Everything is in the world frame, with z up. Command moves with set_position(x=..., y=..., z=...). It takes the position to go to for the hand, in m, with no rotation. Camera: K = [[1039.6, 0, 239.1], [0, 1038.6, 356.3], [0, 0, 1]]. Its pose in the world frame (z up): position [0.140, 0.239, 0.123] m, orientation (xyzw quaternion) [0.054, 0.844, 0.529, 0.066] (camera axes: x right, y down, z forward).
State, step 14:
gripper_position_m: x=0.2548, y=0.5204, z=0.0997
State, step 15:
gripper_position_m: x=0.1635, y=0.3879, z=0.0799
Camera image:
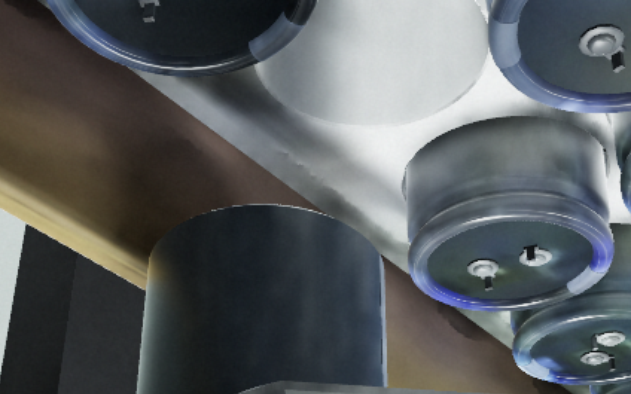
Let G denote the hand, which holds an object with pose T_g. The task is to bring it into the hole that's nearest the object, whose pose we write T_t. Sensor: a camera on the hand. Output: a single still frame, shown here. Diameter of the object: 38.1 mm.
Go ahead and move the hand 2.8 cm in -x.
set_position(x=0.1355, y=0.3879, z=0.0799)
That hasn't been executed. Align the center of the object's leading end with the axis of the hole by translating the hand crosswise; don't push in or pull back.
set_position(x=0.1461, y=0.3801, z=0.0799)
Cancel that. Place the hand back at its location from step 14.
set_position(x=0.2548, y=0.5204, z=0.0997)
